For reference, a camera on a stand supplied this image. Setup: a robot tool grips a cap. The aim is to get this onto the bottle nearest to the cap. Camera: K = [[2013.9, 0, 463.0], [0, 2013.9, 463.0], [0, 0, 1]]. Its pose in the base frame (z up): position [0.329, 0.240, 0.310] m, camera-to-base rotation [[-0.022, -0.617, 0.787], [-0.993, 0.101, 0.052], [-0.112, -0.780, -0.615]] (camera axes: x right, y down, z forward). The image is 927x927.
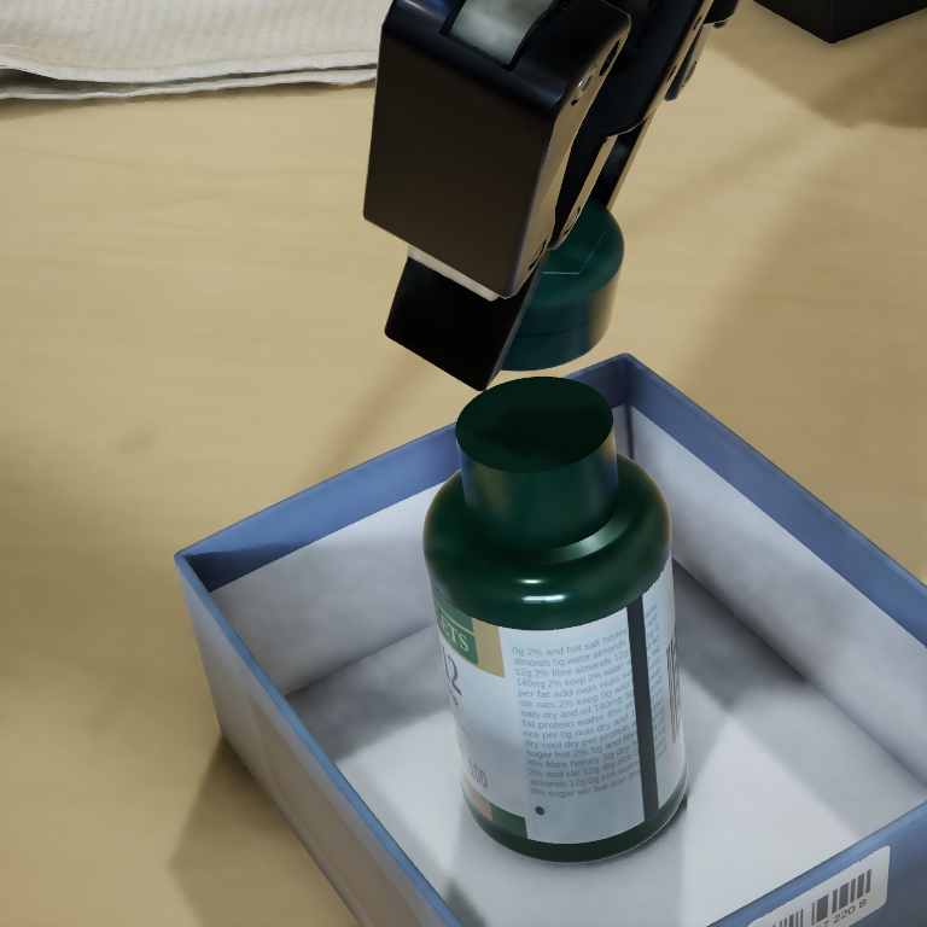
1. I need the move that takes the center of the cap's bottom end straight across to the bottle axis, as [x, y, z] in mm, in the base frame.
[-3.4, -2.3, 0.0]
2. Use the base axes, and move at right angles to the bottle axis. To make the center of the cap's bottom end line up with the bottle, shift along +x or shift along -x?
-x
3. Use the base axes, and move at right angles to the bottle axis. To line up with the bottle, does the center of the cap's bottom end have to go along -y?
Yes
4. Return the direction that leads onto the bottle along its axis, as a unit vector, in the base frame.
[0.00, 0.00, -1.00]
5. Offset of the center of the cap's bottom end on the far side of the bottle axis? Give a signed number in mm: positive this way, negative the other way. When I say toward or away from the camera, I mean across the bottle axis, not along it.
+3.4
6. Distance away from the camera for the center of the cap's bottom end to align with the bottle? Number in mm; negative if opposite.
-3.4
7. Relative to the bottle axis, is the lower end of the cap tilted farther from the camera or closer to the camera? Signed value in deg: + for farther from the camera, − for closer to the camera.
+7
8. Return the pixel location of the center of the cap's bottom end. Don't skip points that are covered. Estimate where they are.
[508, 303]
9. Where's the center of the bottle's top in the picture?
[533, 423]
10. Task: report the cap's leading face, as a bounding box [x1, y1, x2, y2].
[404, 239, 612, 373]
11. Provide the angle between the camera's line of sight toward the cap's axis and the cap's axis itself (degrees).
50°
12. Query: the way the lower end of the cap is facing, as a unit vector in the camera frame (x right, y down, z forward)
[-0.08, 0.71, 0.70]
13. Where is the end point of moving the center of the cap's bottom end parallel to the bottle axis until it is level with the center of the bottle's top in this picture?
[521, 414]
